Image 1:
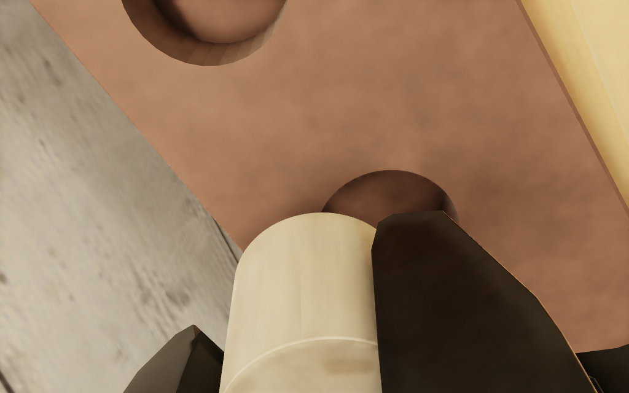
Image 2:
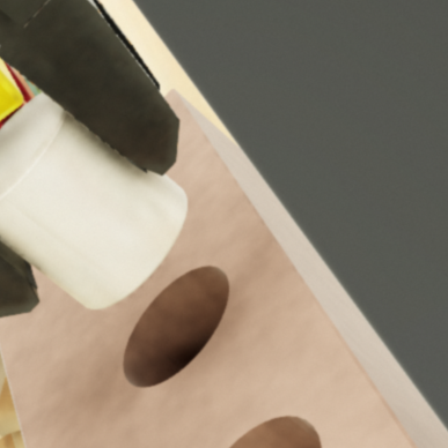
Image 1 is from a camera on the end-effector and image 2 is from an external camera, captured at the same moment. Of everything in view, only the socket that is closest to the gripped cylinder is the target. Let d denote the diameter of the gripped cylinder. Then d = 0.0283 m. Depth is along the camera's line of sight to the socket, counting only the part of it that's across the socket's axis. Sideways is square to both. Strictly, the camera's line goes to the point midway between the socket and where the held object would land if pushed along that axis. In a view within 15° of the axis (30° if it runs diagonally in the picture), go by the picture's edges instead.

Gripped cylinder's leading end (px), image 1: (319, 284)
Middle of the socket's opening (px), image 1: (387, 235)
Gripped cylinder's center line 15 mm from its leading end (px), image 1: (323, 345)
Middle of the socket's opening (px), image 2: (175, 325)
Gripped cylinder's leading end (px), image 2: (134, 248)
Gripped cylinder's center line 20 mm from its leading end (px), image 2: (55, 183)
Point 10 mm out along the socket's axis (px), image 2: (140, 297)
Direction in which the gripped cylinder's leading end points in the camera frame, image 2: [0.69, 0.57, 0.45]
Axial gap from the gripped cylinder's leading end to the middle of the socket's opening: 24 mm
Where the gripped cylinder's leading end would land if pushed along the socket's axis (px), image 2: (221, 319)
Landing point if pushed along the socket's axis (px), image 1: (318, 217)
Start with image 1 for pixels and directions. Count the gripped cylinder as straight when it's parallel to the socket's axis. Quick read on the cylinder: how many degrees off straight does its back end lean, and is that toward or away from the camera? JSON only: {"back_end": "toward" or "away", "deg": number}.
{"back_end": "away", "deg": 2}
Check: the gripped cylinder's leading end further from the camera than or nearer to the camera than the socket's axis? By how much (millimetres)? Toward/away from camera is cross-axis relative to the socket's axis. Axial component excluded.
Nearer, 6 mm
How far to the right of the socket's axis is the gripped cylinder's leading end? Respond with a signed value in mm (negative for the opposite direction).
-13
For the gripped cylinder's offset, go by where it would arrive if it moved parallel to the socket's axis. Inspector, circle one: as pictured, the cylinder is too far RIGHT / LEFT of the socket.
Left
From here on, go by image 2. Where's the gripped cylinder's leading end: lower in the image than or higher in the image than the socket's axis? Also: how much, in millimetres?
Higher, 7 mm
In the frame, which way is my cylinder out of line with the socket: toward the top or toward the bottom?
top
